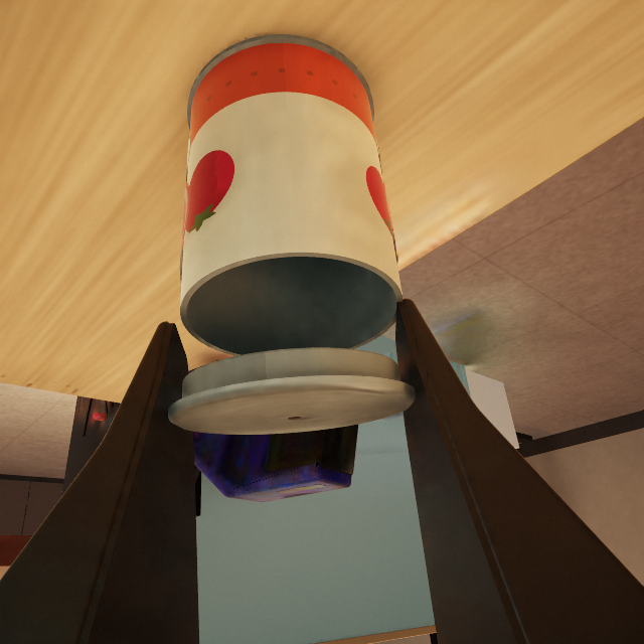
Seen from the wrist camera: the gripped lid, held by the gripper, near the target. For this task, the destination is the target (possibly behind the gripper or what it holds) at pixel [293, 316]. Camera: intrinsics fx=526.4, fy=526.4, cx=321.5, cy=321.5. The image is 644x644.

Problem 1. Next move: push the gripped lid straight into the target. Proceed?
No. Swing the gripped lid's back end 8° nearer to the camera, pivoting on its leading end. Shift the gripped lid 0.0010 m to the right and 0.0022 m nearer to the camera. Then push it straight in.
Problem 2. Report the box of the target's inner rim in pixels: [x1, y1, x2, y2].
[186, 256, 397, 359]
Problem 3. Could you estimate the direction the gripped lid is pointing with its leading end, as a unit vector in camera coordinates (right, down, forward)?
[-0.09, -0.94, 0.33]
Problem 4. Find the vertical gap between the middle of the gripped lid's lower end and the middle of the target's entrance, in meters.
0.0125 m
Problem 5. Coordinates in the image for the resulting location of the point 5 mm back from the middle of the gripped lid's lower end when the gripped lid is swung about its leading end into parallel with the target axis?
x=293, y=403
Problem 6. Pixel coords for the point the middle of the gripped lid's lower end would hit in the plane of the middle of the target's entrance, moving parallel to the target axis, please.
x=289, y=321
